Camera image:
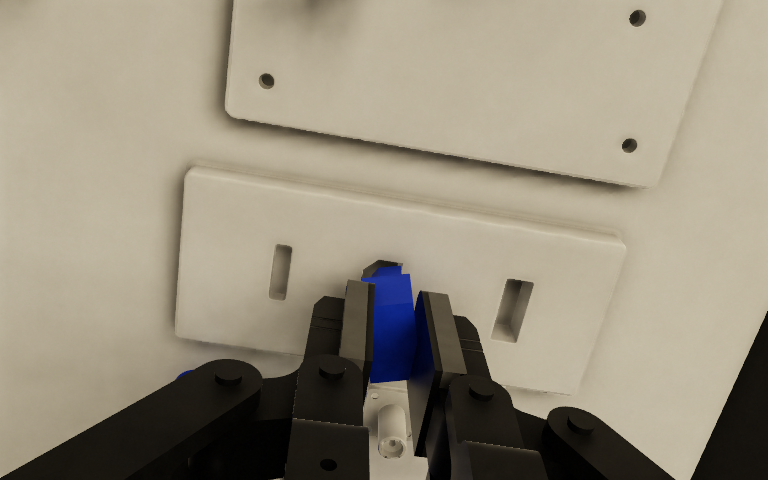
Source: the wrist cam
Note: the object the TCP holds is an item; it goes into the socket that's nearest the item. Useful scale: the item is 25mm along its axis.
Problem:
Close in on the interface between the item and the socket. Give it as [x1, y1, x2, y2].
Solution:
[350, 230, 480, 360]
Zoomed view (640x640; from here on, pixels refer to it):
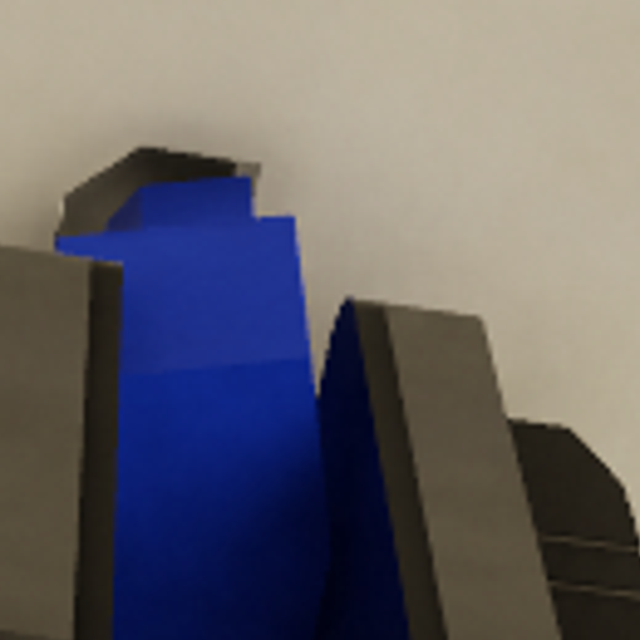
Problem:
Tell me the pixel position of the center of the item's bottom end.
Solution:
(191, 318)
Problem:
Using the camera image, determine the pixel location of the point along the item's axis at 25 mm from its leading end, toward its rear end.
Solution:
(203, 557)
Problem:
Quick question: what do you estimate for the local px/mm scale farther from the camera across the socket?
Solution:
16.1
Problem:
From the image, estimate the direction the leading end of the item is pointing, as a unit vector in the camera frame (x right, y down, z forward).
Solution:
[-0.02, -0.39, 0.92]
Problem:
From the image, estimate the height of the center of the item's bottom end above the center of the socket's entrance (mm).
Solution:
1.0 mm
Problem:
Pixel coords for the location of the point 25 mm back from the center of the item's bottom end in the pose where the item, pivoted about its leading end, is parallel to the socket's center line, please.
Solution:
(197, 562)
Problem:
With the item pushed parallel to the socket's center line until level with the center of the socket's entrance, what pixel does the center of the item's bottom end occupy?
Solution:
(191, 309)
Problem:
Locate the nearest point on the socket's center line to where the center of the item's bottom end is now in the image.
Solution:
(137, 310)
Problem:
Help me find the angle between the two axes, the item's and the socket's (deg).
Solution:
1°
